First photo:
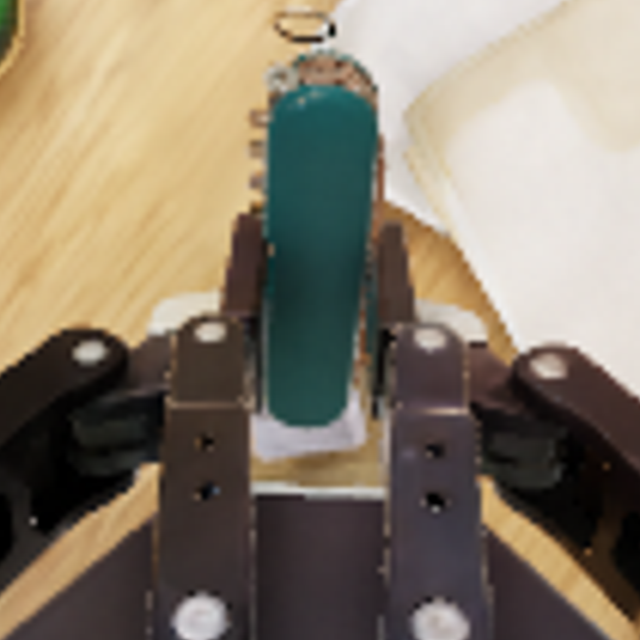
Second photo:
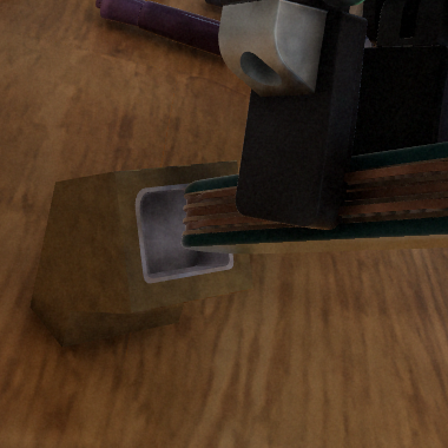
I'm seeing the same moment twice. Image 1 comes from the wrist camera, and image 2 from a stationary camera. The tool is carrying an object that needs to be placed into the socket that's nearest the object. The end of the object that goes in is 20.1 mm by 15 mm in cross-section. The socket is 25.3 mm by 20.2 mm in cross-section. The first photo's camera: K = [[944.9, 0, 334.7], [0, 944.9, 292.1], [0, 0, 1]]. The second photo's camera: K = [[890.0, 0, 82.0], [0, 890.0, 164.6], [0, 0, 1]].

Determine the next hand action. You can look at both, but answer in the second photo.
Twist the object 12° counterclockwise, as seen from its tail end. Shift the object 2.1 mm down in the image. Then guide it straight in.
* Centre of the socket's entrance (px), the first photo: x=304, y=417
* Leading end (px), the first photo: x=306, y=408
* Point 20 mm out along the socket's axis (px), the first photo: x=304, y=362
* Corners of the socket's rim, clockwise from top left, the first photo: x=247, y=393, x=347, y=379, x=364, y=443, x=258, y=459
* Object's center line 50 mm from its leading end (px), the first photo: x=313, y=250
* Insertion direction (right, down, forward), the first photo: [-0.02, 0.72, 0.70]
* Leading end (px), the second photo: x=199, y=220
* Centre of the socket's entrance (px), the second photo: x=185, y=230
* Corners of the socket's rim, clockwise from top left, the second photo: x=137, y=193, x=220, y=183, x=230, y=265, x=148, y=279
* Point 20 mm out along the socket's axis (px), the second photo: x=241, y=226
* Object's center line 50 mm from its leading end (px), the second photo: x=365, y=205
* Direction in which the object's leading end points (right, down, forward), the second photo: [-0.50, 0.11, 0.86]
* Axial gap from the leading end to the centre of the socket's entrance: 5.8 mm
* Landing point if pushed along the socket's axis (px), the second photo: x=184, y=221
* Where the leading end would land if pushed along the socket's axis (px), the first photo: x=306, y=424
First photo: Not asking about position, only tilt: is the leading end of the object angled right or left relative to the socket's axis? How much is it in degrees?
Left, 1°
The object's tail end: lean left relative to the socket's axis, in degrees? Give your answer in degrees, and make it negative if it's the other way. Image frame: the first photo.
-1
